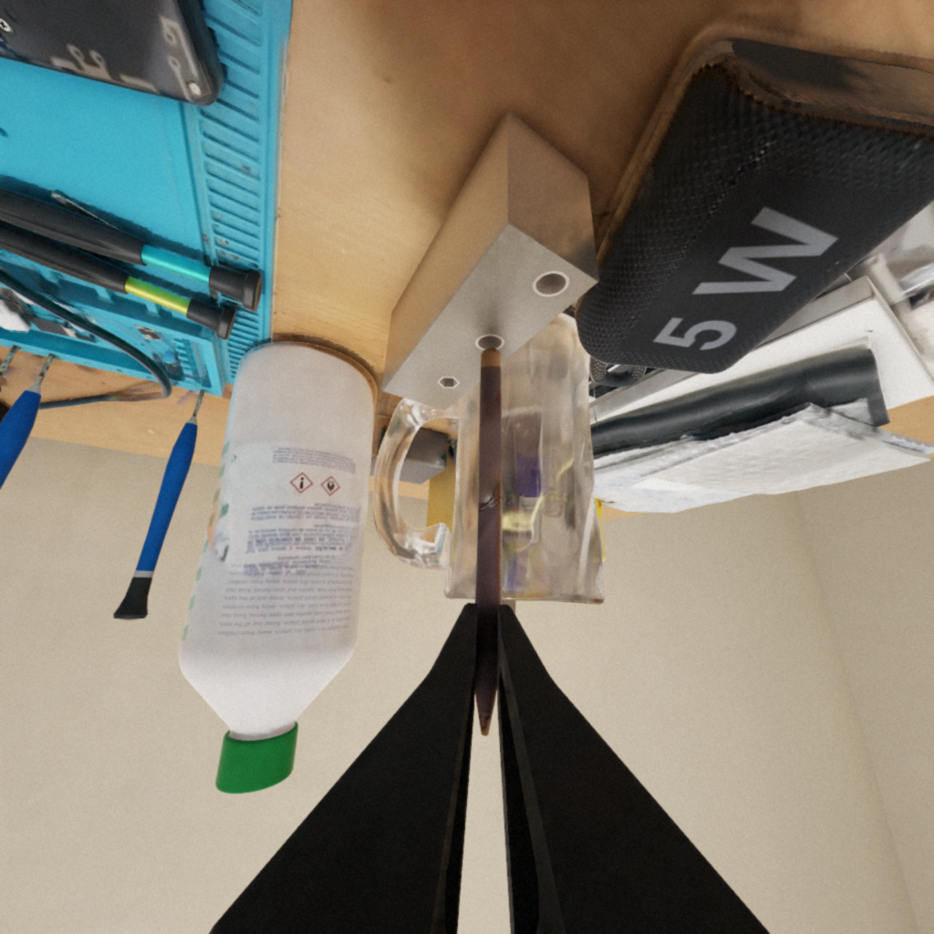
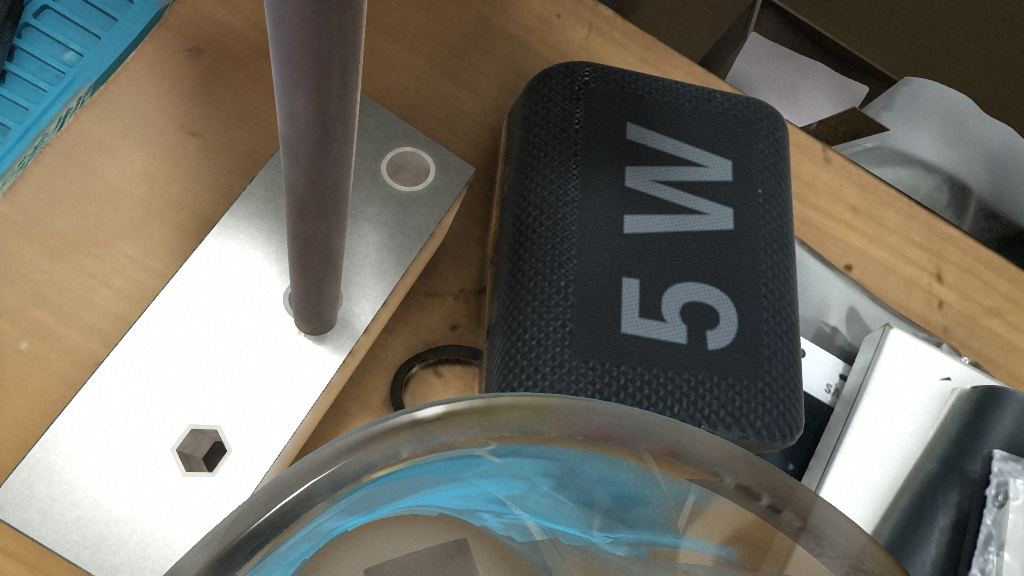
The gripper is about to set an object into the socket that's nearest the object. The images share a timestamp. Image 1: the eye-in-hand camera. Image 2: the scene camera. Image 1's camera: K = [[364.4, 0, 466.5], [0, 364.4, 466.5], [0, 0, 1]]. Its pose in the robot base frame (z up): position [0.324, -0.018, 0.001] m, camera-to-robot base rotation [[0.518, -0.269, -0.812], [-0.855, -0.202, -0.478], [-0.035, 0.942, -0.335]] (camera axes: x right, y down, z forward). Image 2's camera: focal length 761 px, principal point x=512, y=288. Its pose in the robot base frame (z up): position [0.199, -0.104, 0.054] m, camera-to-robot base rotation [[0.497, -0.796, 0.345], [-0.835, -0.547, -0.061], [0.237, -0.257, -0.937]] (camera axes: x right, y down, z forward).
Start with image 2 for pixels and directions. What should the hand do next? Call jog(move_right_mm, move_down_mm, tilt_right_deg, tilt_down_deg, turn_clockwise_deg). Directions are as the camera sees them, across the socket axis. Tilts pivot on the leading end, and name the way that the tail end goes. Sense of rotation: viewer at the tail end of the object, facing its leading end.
jog(-0.8, -4.2, 0, 3, 0)
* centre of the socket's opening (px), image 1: x=489, y=342
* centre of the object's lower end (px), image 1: x=491, y=352
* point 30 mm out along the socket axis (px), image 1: x=488, y=412
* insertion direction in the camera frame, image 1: [0.04, -0.94, 0.33]
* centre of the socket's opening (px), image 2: x=313, y=298
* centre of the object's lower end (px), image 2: x=315, y=319
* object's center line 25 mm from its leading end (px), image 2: x=315, y=275
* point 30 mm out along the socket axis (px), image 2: x=311, y=250
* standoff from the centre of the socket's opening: 1.2 mm
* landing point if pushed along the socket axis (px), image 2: x=315, y=320
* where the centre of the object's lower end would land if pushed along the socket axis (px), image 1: x=491, y=349
